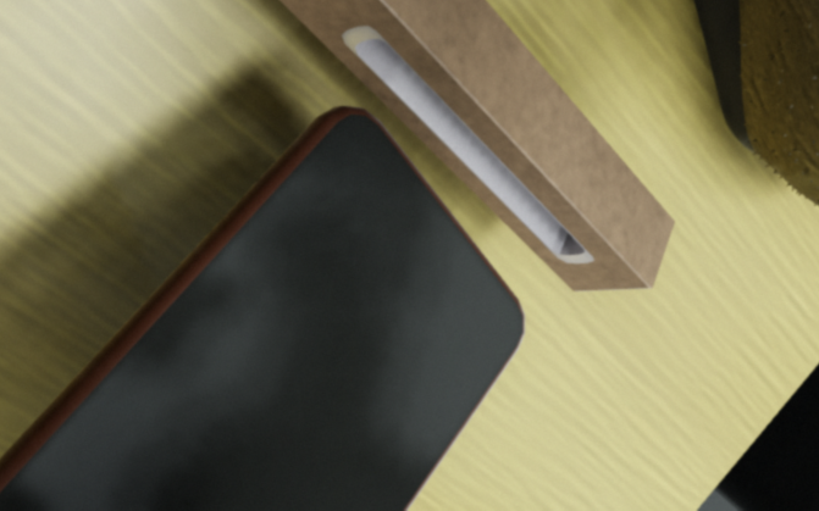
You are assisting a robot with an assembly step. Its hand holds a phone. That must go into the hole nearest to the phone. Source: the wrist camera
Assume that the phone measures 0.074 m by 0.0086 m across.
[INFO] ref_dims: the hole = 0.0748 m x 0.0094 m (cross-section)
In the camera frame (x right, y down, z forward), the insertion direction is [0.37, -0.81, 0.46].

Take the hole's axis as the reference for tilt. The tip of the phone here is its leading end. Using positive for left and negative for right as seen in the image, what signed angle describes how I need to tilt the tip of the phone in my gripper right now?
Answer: 12°
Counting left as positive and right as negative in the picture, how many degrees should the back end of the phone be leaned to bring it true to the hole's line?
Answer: -12°
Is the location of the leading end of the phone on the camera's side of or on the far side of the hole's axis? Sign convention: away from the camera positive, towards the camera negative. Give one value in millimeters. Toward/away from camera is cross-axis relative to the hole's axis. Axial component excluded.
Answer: +14.0
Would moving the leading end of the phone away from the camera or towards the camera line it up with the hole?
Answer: towards
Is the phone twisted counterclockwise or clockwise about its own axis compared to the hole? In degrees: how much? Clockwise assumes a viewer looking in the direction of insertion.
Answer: counterclockwise, 1°
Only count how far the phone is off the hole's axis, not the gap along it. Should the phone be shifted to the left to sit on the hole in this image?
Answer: No
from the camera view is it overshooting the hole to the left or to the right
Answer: to the left
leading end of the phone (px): [444, 213]
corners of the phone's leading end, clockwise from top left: [349, 104], [369, 101], [531, 310], [509, 308]
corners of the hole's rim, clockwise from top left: [349, 46], [379, 36], [588, 253], [557, 256]
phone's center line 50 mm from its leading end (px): [308, 385]
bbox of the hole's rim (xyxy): [349, 36, 588, 256]
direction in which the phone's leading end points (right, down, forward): [0.55, -0.71, 0.44]
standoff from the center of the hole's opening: 8.5 mm
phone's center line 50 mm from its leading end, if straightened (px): [351, 410]
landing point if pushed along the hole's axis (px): [458, 183]
